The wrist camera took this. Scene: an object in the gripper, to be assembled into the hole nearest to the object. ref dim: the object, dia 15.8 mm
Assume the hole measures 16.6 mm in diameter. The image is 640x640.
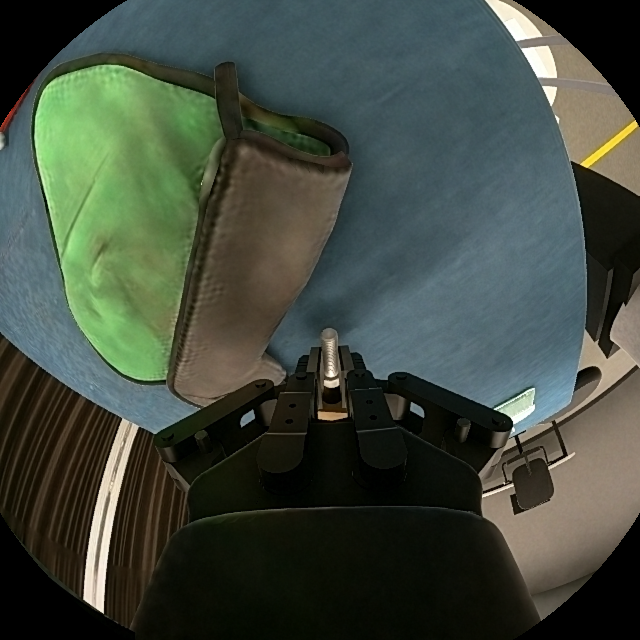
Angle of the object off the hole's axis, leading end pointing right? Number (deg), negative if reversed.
-7
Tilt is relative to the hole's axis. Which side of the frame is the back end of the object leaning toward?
Right
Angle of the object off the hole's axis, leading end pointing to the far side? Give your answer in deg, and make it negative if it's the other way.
6
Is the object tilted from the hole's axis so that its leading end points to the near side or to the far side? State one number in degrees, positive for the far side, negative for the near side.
6
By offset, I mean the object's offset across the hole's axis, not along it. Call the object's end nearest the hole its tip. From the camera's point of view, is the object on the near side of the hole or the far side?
The far side.
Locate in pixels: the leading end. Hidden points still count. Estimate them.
(331, 378)
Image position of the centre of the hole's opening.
(332, 393)
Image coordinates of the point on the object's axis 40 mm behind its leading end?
(329, 344)
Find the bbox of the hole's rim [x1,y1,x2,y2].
[320, 383, 344, 404]
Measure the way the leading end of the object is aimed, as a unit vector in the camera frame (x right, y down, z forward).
[0.06, 0.68, 0.73]
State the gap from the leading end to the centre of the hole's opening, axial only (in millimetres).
2.3 mm
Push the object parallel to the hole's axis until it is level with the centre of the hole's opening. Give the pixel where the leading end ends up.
(332, 380)
